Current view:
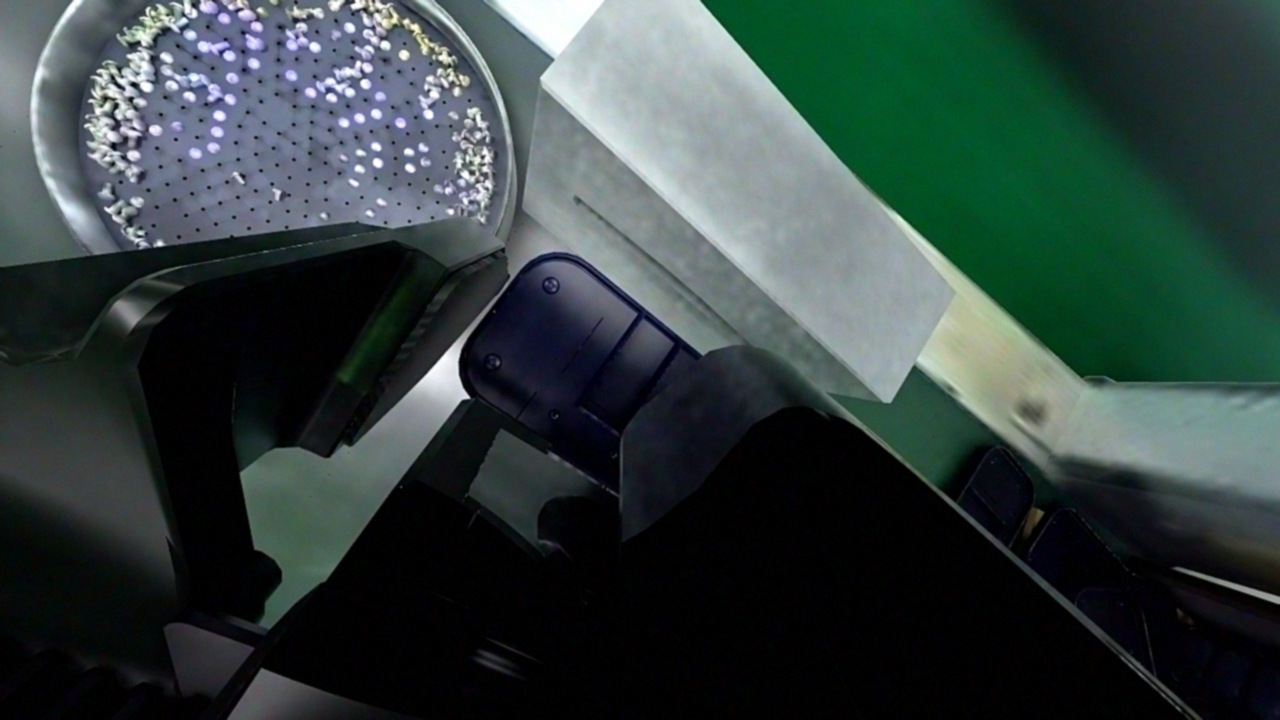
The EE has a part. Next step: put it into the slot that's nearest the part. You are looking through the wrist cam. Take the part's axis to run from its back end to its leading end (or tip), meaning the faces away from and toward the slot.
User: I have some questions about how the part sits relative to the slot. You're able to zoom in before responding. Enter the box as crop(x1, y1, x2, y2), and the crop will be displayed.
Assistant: crop(490, 130, 920, 560)
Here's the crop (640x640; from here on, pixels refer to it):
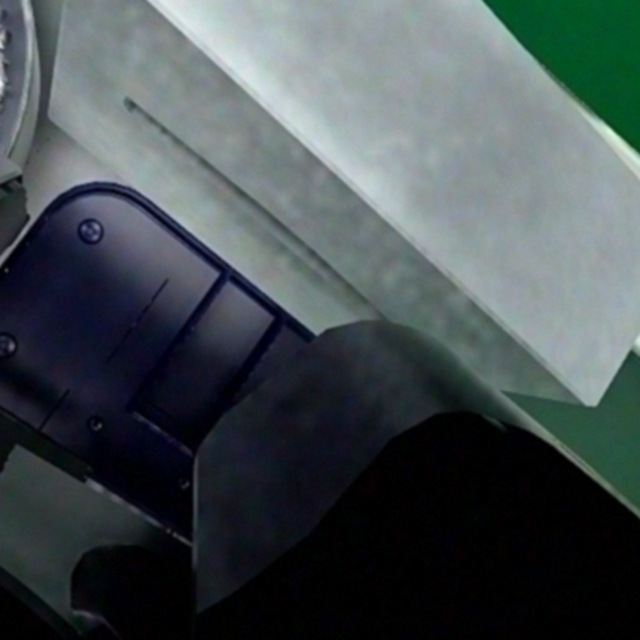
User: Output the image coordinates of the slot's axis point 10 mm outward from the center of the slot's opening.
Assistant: (251,277)
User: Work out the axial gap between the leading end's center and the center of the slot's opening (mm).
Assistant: 13
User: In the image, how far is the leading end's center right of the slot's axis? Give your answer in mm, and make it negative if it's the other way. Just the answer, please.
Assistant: 2
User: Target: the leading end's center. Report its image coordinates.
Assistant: (257,288)
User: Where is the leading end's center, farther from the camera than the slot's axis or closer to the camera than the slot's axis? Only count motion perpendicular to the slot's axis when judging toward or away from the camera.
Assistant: closer
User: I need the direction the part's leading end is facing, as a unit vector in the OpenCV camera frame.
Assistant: [0.56, -0.81, 0.14]
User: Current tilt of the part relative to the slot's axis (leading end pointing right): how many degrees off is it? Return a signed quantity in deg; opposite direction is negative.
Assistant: -0.3
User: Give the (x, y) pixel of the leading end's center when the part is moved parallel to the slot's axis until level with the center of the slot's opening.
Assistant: (298,229)
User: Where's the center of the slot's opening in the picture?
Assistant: (282,233)
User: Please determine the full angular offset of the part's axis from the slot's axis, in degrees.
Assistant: 0.6
